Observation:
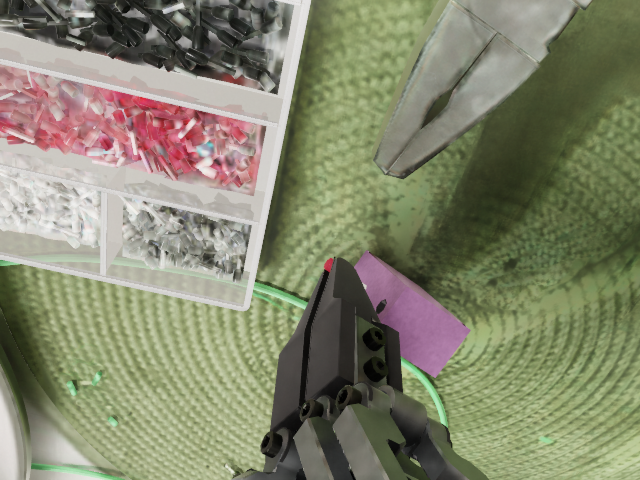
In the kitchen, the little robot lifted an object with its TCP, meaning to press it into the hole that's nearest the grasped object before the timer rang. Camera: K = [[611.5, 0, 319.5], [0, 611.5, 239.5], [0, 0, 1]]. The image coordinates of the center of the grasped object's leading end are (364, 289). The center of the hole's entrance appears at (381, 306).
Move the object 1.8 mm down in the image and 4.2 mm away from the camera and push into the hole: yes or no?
No. That move goes the wrong way. Move the object 1.8 mm down in the image and 4.2 mm toward the camera. Then push it straight in.
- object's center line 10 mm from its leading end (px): (340, 272)
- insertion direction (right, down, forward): [0.79, 0.54, 0.30]
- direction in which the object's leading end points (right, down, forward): [0.78, 0.55, 0.29]
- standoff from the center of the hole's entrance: 6.3 mm
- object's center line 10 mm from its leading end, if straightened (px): (340, 272)
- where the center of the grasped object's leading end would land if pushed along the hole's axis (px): (379, 299)
